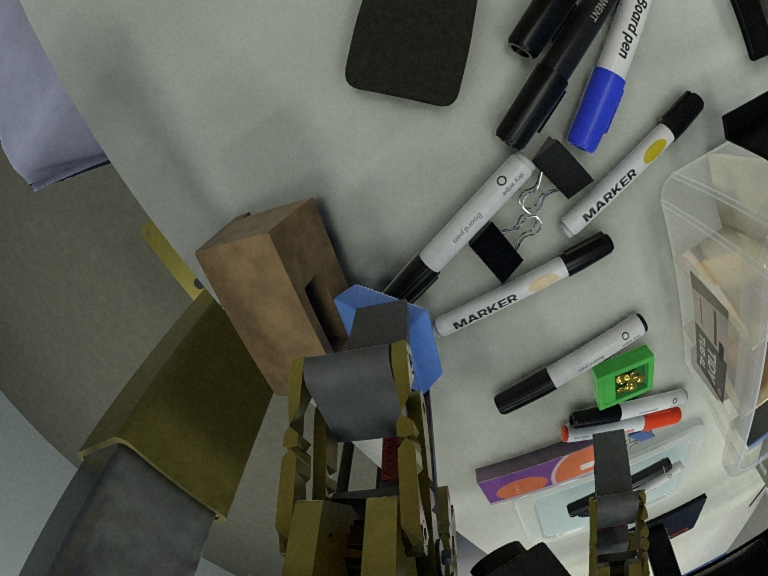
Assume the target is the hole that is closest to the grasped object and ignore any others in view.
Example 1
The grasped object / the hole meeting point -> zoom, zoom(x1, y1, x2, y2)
zoom(250, 220, 500, 470)
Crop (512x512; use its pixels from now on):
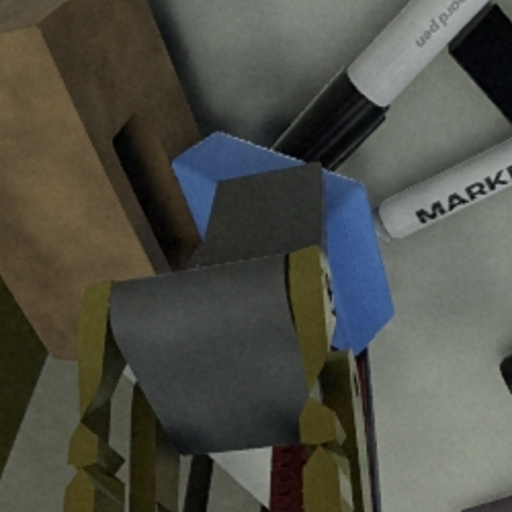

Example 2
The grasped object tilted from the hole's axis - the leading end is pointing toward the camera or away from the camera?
away

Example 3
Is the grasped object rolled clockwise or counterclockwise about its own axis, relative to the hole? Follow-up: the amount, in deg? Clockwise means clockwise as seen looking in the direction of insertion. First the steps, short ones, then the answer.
Across its leading end, its midline runs from (193, 225) to (238, 191)
Matched to the hole, that would run from (193, 224) to (238, 191)
So it's rolled about 1° counterclockwise
So: counterclockwise, 1°

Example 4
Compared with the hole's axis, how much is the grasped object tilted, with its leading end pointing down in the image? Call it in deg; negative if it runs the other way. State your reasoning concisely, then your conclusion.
Leading end at (216, 207)
50 mm back along its center line: (348, 270)
If it were straight, that would be at (392, 192)
The difference has a component of 69.3 px down in the image
At about 4.14 px/mm, that's 69.3 / 4.14 = 16.7 mm
Its tail end leans asin(16.7 / 50) = 20° that way, so its leading end points up in the image
So: -20

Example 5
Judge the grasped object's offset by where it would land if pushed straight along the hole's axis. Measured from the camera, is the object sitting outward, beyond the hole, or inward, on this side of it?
Outward

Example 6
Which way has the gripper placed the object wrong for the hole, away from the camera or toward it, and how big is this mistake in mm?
Away from the camera, 18.0 mm.

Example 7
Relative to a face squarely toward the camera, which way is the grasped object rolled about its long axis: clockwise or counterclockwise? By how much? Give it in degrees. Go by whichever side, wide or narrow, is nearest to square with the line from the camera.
clockwise, 35°

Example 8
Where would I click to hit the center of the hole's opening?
(159, 193)

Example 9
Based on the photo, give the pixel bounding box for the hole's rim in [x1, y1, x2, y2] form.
[109, 101, 202, 282]

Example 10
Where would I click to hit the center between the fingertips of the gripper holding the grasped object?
(298, 274)

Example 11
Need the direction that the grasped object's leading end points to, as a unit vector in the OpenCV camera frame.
[-0.66, -0.23, 0.71]

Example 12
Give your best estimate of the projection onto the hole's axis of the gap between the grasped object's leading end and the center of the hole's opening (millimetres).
6.5 mm

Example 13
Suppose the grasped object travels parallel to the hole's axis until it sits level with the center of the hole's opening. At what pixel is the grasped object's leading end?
(196, 209)

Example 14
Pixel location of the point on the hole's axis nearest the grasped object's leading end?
(181, 191)
